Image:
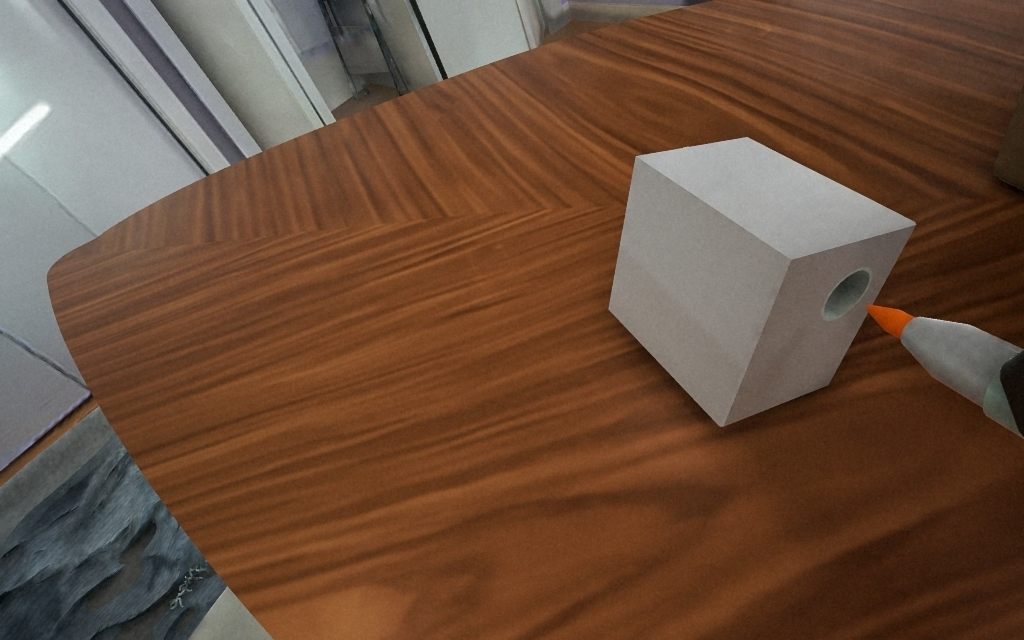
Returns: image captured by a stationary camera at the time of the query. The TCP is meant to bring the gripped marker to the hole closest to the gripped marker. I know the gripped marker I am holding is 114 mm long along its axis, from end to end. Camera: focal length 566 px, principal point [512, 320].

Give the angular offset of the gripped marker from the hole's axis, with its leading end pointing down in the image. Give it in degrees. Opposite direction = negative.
5
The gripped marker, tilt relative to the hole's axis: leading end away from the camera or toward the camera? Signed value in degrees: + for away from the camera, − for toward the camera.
9
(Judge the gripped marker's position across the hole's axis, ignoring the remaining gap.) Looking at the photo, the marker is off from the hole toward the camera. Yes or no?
Yes
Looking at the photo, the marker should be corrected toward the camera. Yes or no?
No
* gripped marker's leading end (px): [866, 306]
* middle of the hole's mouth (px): [846, 294]
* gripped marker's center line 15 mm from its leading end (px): [942, 347]
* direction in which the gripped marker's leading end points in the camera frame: [-0.35, -0.47, 0.81]
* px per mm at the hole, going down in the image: 5.1
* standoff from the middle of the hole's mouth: 9 mm
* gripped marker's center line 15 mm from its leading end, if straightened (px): [941, 356]
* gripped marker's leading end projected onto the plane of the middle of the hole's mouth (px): [829, 281]
